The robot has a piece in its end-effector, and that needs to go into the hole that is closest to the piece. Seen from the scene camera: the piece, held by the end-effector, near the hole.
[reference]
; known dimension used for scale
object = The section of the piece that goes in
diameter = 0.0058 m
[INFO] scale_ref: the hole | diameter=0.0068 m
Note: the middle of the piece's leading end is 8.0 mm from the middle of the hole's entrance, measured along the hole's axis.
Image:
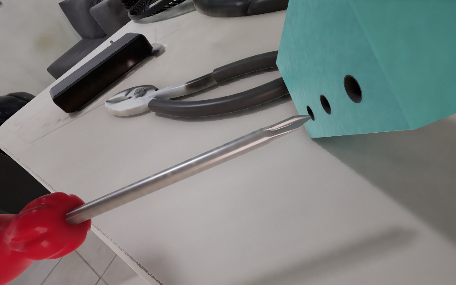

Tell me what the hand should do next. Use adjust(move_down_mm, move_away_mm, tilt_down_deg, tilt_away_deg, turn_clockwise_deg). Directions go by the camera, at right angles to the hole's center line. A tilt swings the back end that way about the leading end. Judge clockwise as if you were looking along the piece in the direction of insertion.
adjust(-1.7, 7.1, 1, 1, 0)
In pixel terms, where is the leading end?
(310, 116)
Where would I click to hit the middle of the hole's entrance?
(325, 104)
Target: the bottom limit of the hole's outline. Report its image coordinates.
(329, 113)
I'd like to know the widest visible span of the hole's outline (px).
19
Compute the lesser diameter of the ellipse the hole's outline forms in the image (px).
7
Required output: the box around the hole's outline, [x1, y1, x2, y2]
[320, 95, 330, 113]
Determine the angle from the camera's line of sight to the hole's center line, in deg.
71.7
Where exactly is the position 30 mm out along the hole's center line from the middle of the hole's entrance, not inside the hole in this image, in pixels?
(246, 139)
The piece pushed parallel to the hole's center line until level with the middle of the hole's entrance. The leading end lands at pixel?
(334, 106)
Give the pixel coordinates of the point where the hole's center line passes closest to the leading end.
(303, 114)
